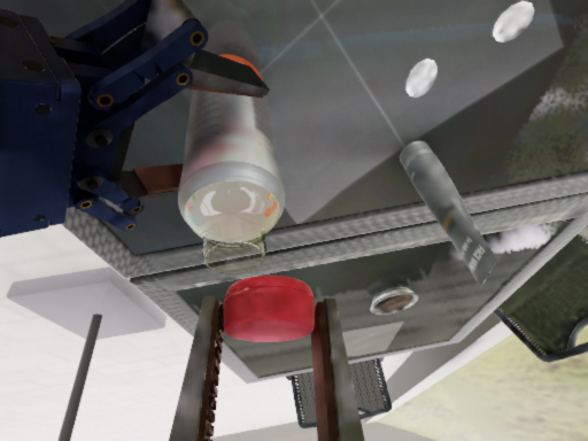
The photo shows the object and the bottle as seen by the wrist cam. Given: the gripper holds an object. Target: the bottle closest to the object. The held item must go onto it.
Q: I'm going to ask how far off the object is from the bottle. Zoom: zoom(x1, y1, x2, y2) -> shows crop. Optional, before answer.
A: zoom(140, 180, 360, 400)
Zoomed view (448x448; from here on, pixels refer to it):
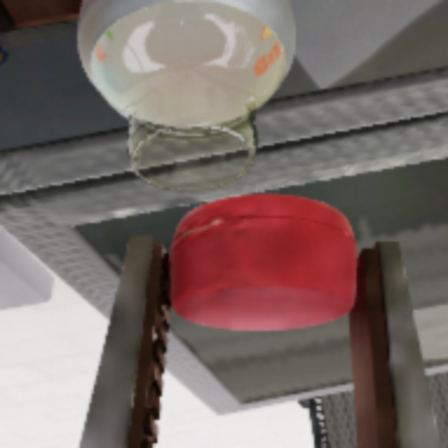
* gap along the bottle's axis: 21 mm
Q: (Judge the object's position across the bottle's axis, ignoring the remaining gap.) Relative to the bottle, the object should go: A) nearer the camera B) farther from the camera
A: B
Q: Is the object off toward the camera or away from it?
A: toward
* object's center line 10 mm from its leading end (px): (264, 272)
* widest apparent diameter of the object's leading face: 171 px
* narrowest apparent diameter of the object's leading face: 64 px
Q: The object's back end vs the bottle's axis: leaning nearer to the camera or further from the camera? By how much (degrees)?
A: 5° further
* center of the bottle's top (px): (194, 160)
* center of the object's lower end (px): (265, 226)
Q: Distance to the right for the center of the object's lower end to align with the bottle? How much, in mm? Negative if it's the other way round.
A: -15
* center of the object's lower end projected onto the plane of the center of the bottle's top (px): (256, 145)
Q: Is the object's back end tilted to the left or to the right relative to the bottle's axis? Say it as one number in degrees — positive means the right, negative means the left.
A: -7
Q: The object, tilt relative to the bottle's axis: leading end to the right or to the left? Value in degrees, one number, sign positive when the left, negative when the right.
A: -7
